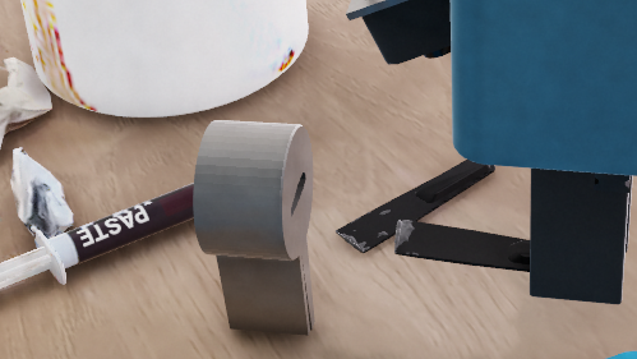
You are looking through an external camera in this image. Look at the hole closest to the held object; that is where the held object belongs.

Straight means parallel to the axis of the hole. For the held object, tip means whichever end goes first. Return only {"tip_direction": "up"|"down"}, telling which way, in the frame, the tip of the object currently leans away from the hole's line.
{"tip_direction": "up"}
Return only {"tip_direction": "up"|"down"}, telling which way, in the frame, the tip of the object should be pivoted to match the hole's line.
{"tip_direction": "down"}
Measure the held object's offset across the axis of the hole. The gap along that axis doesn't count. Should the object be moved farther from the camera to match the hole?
No
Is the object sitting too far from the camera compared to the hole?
Yes
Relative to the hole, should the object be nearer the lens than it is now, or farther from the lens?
Nearer
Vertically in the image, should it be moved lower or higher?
Higher
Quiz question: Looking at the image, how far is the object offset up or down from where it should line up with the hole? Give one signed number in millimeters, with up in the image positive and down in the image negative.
-9.8 mm
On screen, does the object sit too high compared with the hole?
No
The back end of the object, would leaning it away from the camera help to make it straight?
No
